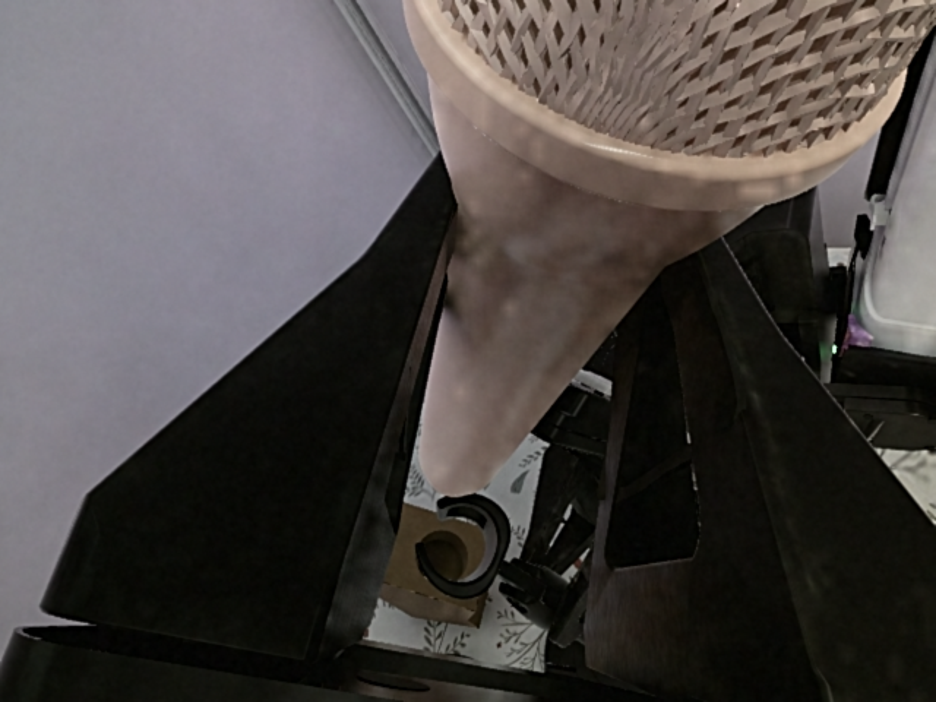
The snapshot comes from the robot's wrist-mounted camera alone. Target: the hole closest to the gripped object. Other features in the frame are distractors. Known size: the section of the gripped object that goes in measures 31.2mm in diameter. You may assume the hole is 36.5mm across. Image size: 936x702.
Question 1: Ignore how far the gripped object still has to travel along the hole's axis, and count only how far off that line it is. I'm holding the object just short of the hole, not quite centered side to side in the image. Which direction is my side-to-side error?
Leftward.
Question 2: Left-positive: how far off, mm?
17.2 mm
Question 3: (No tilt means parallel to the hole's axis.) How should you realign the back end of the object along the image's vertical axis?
Tilt it up
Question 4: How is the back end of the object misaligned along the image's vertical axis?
Tilted down
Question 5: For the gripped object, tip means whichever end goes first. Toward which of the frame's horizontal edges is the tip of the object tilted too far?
Toward the top edge
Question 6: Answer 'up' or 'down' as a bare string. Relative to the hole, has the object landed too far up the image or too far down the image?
down
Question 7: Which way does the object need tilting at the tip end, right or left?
Left
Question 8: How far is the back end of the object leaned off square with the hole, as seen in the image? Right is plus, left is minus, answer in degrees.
-2°
